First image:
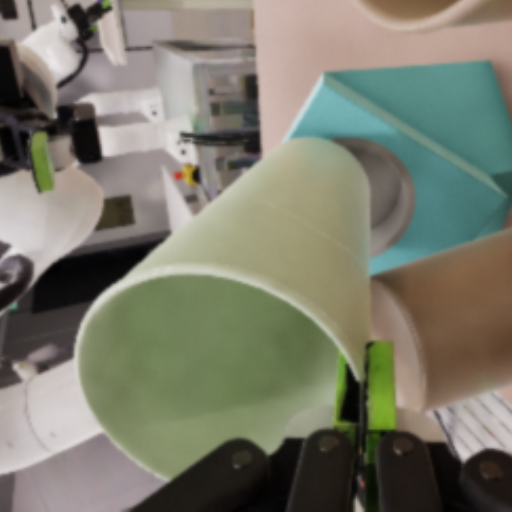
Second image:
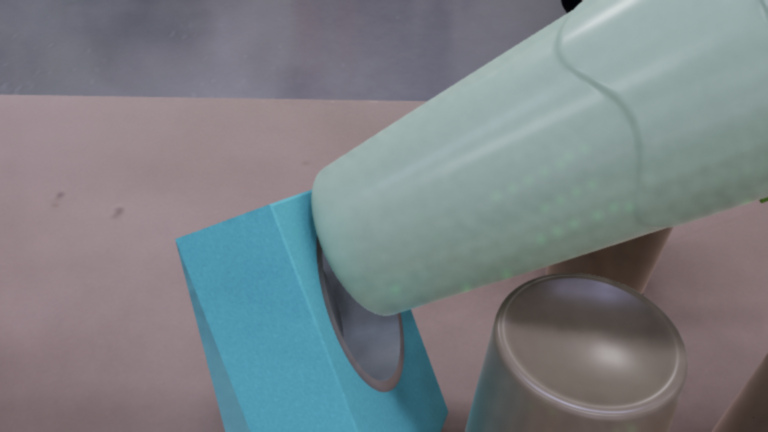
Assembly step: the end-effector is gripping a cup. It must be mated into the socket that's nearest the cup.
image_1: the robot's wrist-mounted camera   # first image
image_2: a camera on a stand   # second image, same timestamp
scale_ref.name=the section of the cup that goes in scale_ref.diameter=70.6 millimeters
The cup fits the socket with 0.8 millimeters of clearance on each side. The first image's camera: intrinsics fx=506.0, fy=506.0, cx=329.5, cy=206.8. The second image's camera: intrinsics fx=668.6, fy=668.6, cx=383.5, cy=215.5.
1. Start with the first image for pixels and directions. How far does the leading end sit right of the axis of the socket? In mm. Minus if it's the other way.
-20.7

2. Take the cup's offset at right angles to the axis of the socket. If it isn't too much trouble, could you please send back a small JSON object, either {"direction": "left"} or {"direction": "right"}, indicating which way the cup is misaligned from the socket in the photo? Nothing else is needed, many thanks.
{"direction": "left"}

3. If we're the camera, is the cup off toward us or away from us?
toward us

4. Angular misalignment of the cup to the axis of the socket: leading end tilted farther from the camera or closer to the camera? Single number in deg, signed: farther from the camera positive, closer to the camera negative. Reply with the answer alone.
-1.2

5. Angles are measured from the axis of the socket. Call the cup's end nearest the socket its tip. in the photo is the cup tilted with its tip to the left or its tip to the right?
right

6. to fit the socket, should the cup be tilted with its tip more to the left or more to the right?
left

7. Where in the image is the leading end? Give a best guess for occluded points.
(312,191)

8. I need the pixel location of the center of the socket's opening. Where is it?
(347,203)

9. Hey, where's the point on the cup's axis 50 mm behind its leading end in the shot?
(294,230)

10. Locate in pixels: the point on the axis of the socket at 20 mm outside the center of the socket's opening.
(348,217)

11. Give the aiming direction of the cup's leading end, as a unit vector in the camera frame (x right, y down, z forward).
[0.14, -0.41, 0.90]

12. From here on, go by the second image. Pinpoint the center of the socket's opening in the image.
(364,295)

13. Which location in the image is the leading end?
(359,240)

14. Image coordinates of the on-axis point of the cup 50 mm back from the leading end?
(465,191)

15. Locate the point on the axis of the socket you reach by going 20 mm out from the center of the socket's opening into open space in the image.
(407,282)

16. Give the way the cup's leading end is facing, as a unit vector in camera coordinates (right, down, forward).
[-0.83, 0.39, 0.40]

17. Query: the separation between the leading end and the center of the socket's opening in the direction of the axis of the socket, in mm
7.0 mm

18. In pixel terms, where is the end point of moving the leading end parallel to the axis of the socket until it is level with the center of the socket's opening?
(344,245)

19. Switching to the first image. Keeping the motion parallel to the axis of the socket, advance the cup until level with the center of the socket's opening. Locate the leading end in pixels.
(312,187)

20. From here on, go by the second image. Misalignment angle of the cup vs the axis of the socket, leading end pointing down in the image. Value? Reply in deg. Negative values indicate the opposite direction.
5.5

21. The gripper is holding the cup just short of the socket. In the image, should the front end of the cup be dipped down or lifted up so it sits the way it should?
up
